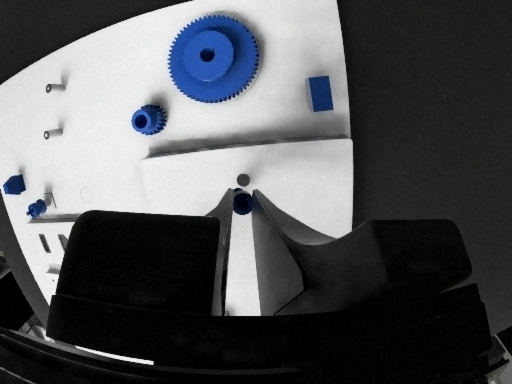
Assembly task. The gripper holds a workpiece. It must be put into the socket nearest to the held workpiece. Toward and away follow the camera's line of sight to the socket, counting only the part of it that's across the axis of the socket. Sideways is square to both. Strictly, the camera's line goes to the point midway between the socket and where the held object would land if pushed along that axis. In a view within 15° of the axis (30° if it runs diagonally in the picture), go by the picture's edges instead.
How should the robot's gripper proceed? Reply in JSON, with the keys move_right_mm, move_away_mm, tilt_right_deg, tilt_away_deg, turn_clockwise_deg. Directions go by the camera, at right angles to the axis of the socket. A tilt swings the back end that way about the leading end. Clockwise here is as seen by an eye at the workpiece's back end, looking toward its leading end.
{"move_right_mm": 0.2, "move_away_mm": -7.9, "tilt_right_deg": -10, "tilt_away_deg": 11, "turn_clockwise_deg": 0}
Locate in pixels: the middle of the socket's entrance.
(243, 180)
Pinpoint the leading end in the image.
(237, 193)
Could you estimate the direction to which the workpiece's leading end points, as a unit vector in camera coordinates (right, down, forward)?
[-0.17, -0.20, 0.97]
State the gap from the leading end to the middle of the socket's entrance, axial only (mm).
7.4 mm
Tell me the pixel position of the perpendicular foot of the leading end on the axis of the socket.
(242, 183)
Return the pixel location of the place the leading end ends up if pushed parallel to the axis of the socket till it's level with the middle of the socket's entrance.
(239, 190)
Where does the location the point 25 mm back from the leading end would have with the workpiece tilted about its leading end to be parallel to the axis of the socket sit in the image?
(232, 208)
